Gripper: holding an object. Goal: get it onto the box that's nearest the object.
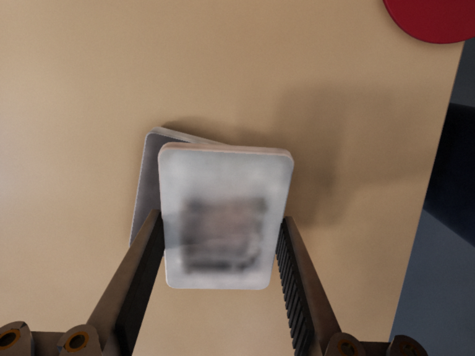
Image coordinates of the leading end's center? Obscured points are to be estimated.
(222, 221)

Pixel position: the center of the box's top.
(183, 206)

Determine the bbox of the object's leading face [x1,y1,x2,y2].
[161, 139, 291, 278]

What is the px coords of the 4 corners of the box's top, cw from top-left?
(145, 128), (249, 155), (214, 267), (126, 251)

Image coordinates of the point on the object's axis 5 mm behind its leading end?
(222, 226)

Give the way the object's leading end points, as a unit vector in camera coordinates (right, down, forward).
[-0.05, -0.50, 0.87]

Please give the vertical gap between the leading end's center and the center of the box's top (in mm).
24

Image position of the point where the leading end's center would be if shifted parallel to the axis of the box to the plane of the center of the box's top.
(222, 200)

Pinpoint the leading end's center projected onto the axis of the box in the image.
(177, 227)

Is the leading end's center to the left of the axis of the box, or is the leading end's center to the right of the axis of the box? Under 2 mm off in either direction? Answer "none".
right

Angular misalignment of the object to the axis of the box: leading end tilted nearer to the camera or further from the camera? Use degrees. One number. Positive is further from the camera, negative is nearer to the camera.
-6

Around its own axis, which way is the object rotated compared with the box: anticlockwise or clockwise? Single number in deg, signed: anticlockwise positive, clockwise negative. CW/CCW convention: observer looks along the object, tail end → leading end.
+11

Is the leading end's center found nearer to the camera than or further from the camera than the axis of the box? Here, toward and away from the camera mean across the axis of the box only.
nearer

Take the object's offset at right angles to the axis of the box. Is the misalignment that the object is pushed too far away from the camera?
No

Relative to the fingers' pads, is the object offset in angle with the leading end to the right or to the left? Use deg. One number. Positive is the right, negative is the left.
-2
